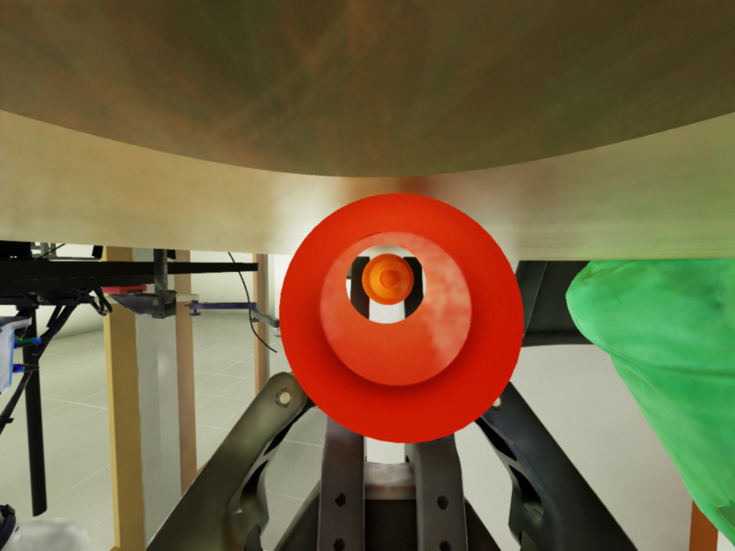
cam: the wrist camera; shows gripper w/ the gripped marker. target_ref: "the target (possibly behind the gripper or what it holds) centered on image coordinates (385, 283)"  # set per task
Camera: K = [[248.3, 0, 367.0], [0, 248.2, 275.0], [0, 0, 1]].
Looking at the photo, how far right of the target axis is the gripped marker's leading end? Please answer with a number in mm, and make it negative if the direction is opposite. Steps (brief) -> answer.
Leading end at (391, 278), target at (385, 283)
Gap along the axis ≈ 25.0 mm
Pushed straight in, it lands at (399, 286)
Its miss has a component of 13.5 px right
Scale that way ≈ 6.52 px/mm
Offset = 13.5 / 6.52 = 2.1 mm
Answer: 2.1
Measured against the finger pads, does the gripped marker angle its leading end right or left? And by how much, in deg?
1° left
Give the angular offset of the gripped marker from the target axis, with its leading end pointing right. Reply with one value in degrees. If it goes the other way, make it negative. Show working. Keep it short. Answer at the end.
Leading end at (391, 278)
50 mm back along its center line: (384, 280)
If it were straight, that would be at (385, 272)
The difference has a component of 1.5 px left
At about 2.2 px/mm, that's 1.5 / 2.2 = 0.7 mm
Its rear end leans asin(0.7 / 50) = 1° that way, so its leading end points right
Answer: 1
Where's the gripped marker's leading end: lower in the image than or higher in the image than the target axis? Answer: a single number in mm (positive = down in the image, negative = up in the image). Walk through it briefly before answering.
Leading end at (391, 278), target at (385, 283)
Gap along the axis ≈ 25.0 mm
Pushed straight in, it lands at (399, 286)
Its miss has a component of 2.2 px down in the image
Scale that way ≈ 6.48 px/mm
Offset = 2.2 / 6.48 = 0.3 mm
Answer: 0.3
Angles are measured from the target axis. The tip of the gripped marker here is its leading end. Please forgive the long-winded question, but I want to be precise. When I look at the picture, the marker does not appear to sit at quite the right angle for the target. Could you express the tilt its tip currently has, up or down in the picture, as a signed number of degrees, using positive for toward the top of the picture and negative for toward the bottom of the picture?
+4°
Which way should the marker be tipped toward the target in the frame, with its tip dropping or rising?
dropping
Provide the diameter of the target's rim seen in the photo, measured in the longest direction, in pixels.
80
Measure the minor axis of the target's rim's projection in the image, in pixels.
78
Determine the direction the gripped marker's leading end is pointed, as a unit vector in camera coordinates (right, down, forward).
[-0.03, -0.03, -1.00]
